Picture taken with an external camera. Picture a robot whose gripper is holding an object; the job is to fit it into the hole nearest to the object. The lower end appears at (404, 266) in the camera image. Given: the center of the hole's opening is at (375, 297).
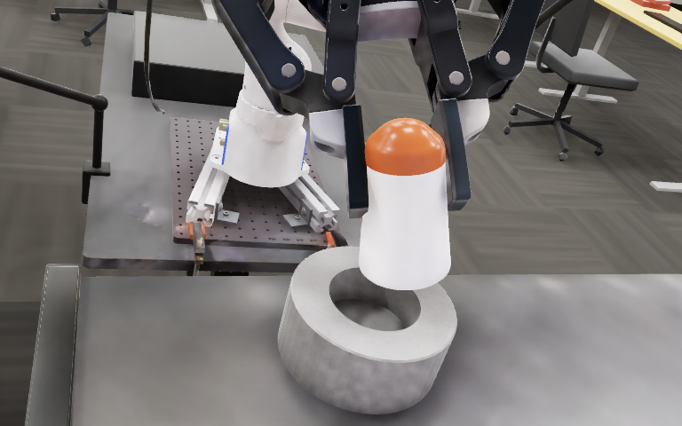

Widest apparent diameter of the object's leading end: 91 px
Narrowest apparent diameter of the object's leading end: 49 px
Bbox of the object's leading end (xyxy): [359, 243, 450, 292]
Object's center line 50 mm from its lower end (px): (404, 148)
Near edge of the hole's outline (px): (364, 326)
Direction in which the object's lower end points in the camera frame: [0.04, 0.88, 0.47]
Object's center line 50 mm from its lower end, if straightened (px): (444, 156)
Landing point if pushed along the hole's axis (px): (397, 285)
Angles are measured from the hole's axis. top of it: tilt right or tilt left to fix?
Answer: right
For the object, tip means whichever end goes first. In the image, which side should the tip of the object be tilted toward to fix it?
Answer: Left
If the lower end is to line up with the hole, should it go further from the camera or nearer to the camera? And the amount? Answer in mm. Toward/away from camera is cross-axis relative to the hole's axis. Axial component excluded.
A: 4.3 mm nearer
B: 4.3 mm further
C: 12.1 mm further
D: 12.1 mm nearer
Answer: D
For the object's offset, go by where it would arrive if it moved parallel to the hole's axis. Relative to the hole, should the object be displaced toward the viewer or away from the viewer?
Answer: Toward the viewer
